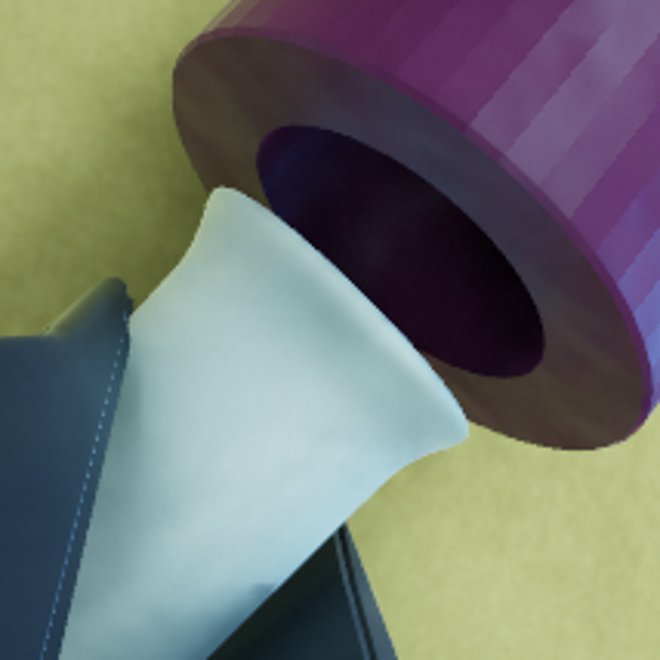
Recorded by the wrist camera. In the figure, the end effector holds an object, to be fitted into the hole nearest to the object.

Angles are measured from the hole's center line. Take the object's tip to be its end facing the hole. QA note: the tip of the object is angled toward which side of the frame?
Right
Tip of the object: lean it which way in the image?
Left
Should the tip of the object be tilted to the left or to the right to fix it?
The tip should be tilted to the left.
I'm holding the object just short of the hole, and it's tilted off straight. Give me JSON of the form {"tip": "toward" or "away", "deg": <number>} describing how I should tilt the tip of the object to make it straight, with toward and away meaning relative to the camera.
{"tip": "away", "deg": 14}
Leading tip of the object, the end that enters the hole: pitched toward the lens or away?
Toward the lens
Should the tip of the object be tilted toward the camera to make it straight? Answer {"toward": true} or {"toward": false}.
{"toward": false}
